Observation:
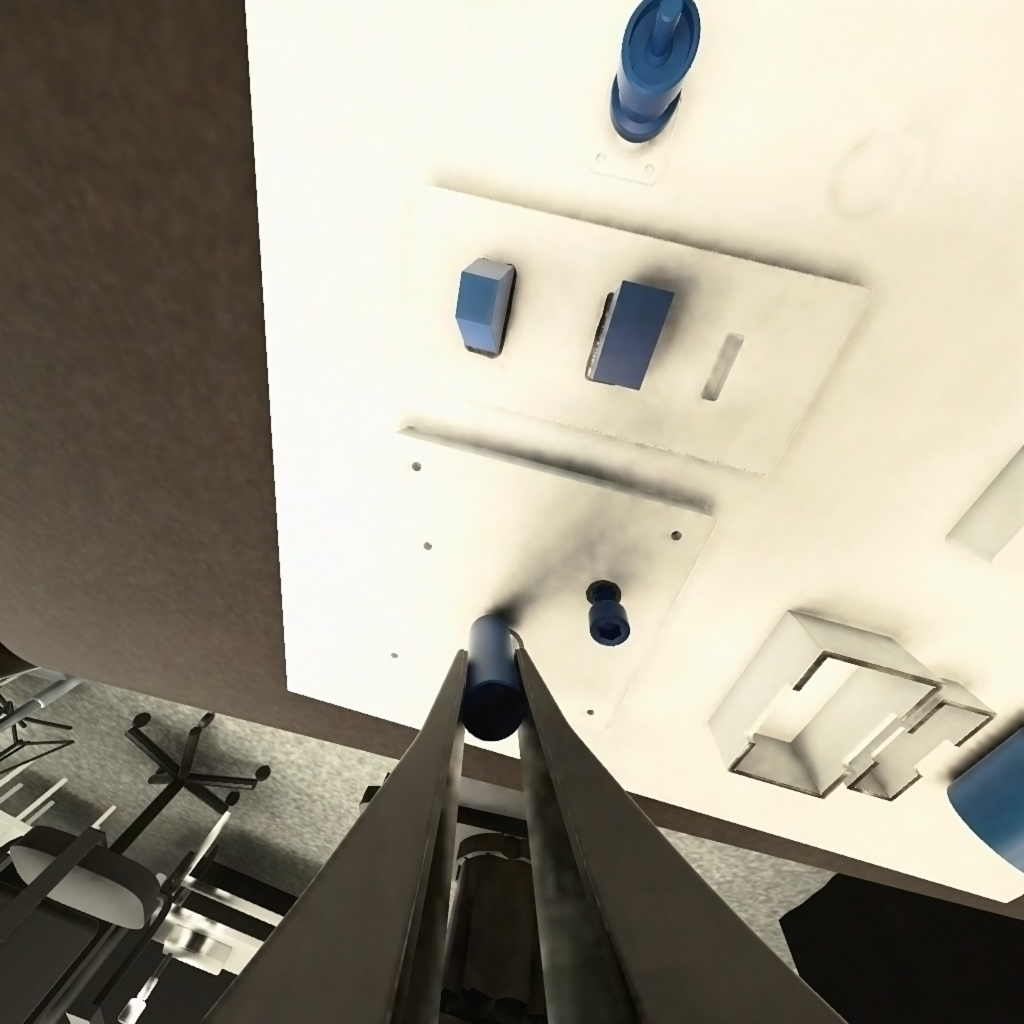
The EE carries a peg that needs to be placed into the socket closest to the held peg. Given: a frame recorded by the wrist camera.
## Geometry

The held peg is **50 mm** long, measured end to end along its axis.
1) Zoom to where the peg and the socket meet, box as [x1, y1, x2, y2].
[390, 500, 700, 810]
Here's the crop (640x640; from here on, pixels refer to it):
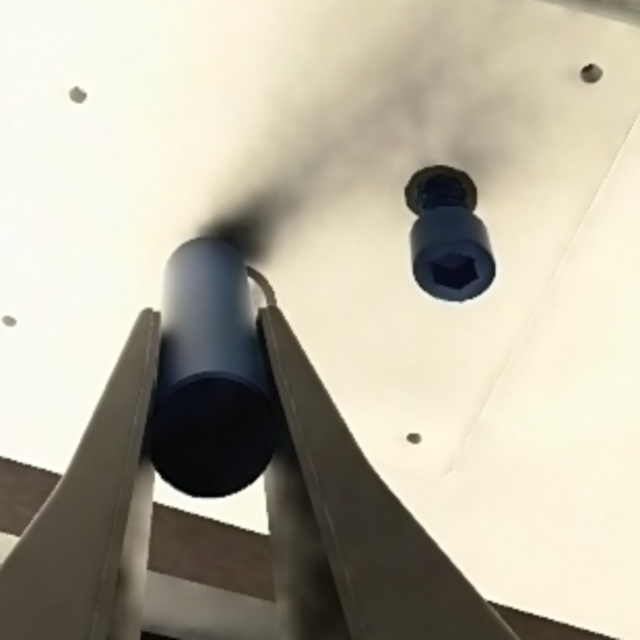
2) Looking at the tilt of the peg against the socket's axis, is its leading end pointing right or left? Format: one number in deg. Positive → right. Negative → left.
-8
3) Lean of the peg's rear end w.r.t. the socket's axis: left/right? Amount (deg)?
Right, 8°
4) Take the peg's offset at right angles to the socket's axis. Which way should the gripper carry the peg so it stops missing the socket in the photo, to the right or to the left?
It should carry it to the right.
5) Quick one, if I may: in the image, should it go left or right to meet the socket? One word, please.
right
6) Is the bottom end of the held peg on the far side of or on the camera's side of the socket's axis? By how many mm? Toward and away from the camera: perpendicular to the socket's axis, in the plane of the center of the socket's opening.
Camera's side, 9.6 mm
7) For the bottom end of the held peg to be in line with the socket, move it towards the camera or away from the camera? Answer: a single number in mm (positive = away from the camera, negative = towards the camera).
9.6
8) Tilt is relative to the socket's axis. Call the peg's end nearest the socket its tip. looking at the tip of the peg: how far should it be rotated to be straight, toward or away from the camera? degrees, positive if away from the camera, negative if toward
-23°
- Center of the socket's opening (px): [224, 301]
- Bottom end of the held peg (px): [205, 277]
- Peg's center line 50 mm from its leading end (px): [212, 436]
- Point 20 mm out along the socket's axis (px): [204, 385]
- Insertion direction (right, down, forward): [0.14, -0.39, 0.91]
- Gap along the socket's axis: 5.0 mm
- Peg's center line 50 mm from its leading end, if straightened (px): [126, 556]
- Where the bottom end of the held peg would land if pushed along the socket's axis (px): [210, 259]
